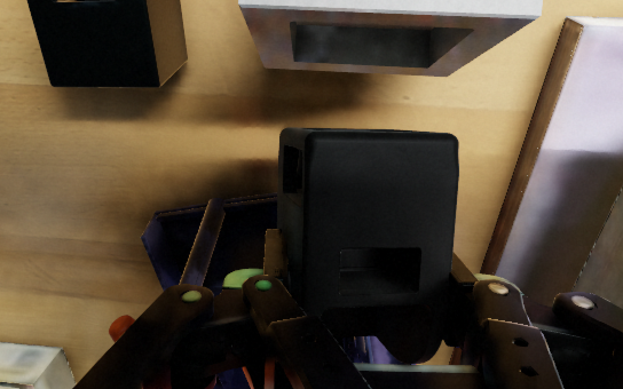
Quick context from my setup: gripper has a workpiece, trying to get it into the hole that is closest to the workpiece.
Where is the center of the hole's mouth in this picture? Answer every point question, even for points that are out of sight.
[368, 48]
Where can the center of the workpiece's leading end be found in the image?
[359, 129]
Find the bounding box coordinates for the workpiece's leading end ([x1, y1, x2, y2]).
[280, 127, 461, 133]
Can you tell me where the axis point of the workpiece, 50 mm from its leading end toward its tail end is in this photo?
[352, 279]
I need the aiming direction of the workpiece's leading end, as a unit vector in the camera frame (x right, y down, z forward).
[0.02, -0.99, -0.16]
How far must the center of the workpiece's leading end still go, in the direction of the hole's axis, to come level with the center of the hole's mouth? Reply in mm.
24.0 mm
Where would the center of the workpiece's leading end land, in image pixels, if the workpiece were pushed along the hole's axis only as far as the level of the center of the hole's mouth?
[365, 53]
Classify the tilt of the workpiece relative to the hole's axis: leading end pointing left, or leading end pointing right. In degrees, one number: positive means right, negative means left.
-1
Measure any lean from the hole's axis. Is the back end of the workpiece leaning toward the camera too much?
No
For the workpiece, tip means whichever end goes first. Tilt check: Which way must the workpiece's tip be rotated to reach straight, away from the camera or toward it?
The tip must be rotated 6° away from the camera.
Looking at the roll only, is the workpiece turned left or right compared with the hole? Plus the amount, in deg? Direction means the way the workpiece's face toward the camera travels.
right, 13°
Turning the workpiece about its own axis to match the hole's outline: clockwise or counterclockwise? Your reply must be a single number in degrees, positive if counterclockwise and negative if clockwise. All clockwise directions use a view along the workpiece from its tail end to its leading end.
13
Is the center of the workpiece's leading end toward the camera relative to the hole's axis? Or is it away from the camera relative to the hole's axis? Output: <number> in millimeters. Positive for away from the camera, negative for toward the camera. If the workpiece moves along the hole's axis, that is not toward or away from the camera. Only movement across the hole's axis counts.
7.0
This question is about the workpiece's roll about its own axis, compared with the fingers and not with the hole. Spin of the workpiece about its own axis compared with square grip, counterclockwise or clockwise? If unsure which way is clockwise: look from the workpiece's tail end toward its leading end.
clockwise
